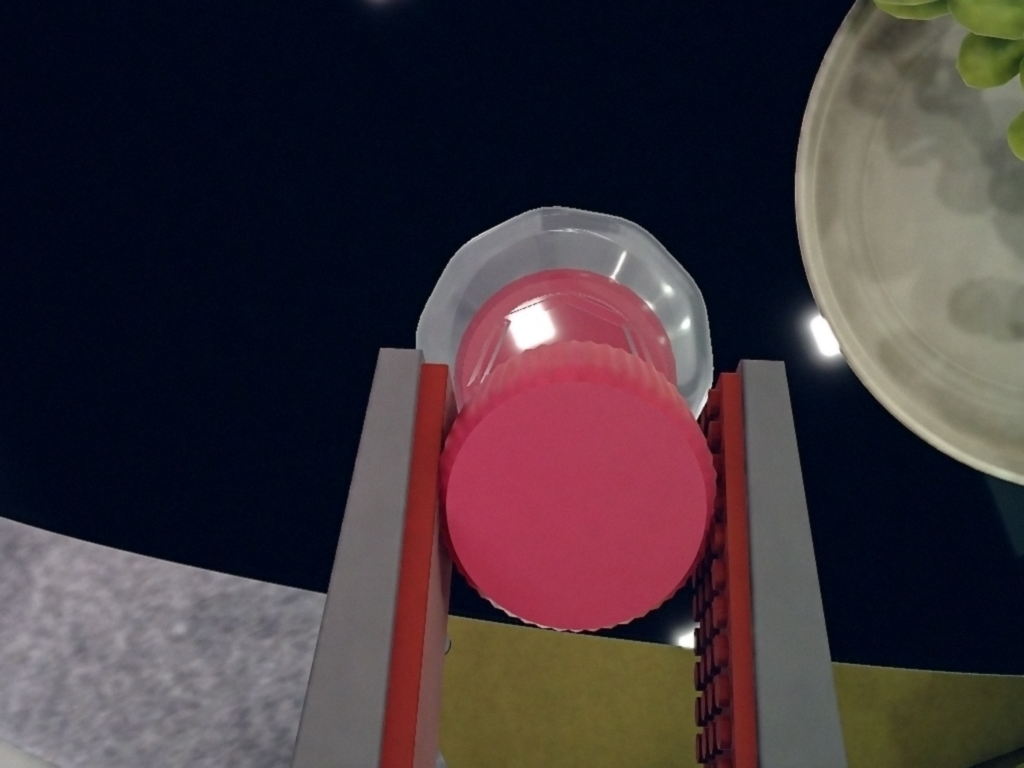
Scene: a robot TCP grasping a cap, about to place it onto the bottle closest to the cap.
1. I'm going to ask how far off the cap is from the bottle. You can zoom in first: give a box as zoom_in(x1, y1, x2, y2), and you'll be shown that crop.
zoom_in(230, 160, 750, 680)
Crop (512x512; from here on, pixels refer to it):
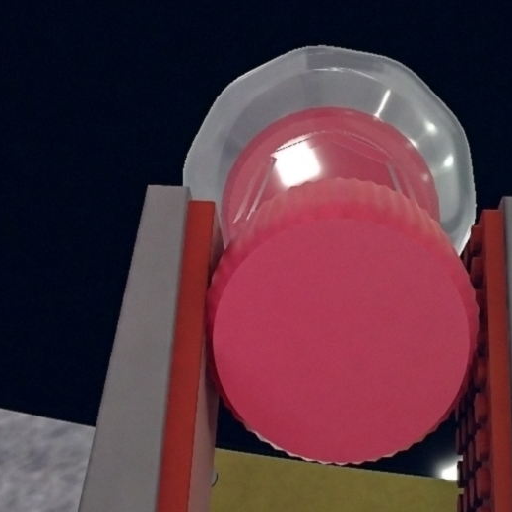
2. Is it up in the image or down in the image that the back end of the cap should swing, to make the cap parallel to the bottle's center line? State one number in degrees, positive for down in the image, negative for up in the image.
-7
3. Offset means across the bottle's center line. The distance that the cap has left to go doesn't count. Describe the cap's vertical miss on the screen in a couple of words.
Too far down
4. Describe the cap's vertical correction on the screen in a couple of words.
Move it up
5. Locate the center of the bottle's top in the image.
(329, 226)
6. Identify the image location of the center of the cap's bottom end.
(339, 301)
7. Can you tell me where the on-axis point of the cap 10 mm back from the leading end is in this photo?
(339, 326)
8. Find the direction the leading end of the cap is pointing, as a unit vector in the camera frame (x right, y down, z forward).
[0.06, -0.20, 0.98]
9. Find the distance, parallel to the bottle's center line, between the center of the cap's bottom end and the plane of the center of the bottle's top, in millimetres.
Unclear when looking along the axis: roughly 0 to 14 mm. A side view would settle it.
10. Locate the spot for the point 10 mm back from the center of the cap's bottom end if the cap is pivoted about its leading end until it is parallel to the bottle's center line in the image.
(340, 315)
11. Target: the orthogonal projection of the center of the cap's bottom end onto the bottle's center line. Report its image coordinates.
(330, 232)
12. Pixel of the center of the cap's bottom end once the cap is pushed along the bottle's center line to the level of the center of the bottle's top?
(338, 289)
